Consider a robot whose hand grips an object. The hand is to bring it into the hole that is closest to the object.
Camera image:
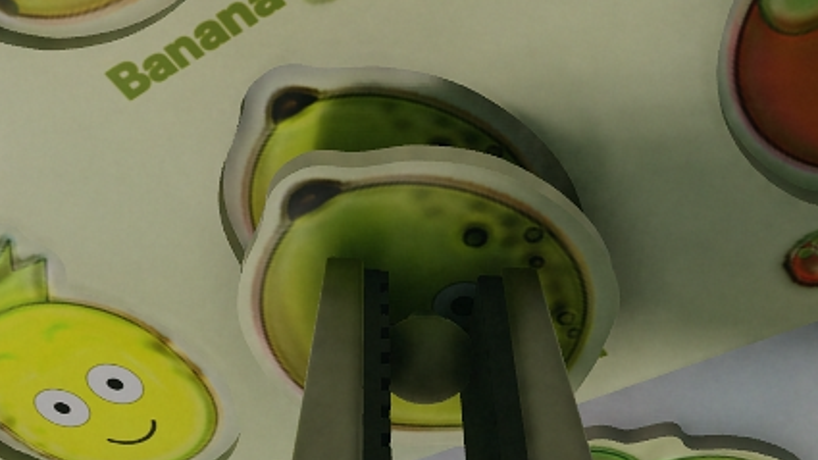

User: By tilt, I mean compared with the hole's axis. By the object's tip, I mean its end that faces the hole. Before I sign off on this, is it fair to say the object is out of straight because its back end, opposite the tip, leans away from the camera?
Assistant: No

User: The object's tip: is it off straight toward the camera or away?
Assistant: Away, by 2°.

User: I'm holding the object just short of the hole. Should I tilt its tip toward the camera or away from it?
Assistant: Toward the camera.

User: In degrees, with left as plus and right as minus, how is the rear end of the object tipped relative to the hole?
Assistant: -6°

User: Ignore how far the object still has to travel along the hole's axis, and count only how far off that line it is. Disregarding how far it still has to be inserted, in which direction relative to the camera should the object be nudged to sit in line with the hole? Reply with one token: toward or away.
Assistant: toward

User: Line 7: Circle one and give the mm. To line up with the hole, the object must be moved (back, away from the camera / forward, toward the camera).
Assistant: Forward, toward the camera, 2.1 mm

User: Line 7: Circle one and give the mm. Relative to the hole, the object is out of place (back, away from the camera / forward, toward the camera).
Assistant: Back, away from the camera, 2.1 mm

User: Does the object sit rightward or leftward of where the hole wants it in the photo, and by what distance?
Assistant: Rightward, 5.2 mm

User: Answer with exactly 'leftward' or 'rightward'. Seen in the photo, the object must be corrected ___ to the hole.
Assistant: leftward
